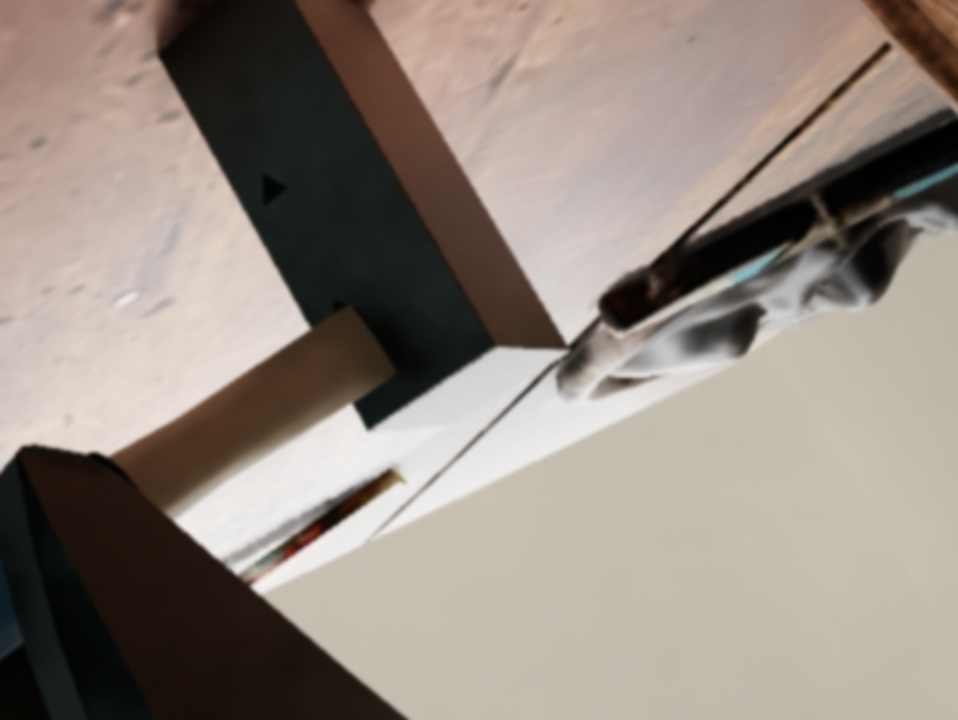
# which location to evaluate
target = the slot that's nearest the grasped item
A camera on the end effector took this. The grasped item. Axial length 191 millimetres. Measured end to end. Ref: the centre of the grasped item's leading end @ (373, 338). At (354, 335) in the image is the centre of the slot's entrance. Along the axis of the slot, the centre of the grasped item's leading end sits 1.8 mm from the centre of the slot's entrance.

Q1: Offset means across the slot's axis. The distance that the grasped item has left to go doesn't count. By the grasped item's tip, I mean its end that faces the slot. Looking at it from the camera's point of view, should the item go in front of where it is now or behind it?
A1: behind
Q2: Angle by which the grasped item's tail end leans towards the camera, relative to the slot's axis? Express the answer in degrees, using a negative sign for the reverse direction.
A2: 9
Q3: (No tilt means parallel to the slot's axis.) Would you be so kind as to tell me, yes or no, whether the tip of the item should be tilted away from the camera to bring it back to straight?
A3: No
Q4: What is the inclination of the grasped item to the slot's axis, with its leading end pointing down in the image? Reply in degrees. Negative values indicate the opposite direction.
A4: -11
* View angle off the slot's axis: 25 deg
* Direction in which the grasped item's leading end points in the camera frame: [0.34, -0.30, 0.89]
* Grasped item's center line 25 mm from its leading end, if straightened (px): (300, 334)
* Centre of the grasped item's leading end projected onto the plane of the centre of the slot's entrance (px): (377, 338)
